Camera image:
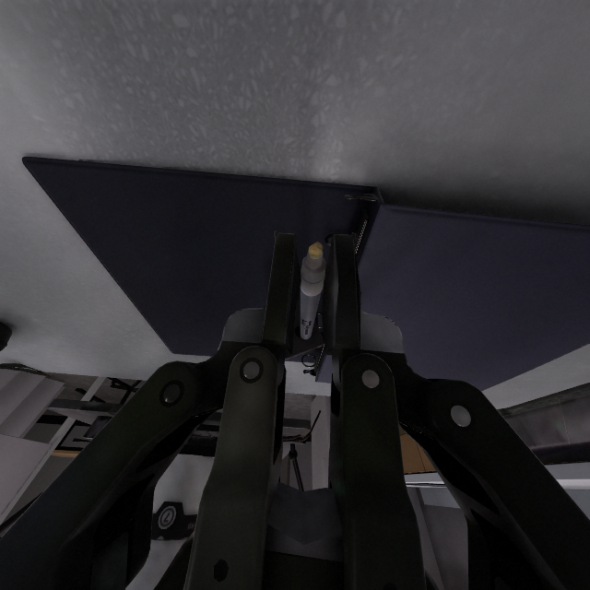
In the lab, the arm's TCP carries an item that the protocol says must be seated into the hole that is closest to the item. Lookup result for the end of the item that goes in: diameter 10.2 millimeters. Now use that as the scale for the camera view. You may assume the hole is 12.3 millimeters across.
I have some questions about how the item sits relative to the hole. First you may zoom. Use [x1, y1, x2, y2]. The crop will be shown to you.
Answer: [250, 290, 350, 390]
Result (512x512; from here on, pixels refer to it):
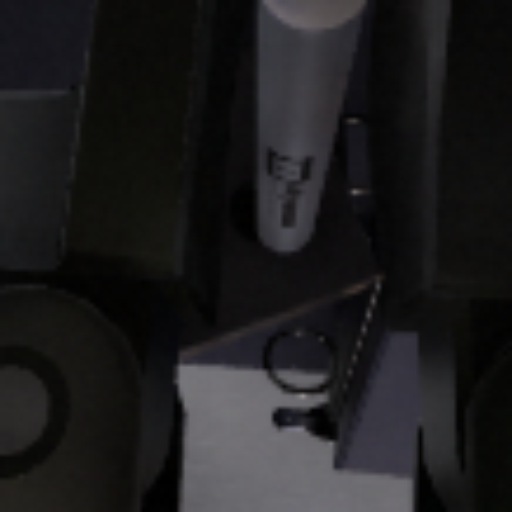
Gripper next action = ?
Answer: Tilt the item's tail end 5° to the right and 2° toward the bottom of the picture, pivoting on its leading end. Move the item 0.39 cm to the left and 0.30 cm toward the top of the picture. Then guide it straight in.
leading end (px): (284, 225)
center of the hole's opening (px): (262, 209)
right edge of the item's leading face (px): (312, 224)
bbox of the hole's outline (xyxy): [229, 177, 295, 243]
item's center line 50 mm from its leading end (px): (294, 142)
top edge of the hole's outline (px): (262, 176)
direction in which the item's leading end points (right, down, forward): [0.02, 0.41, 0.91]
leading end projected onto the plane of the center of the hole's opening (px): (283, 226)
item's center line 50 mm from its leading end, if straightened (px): (326, 156)
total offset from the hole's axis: 0.49 cm
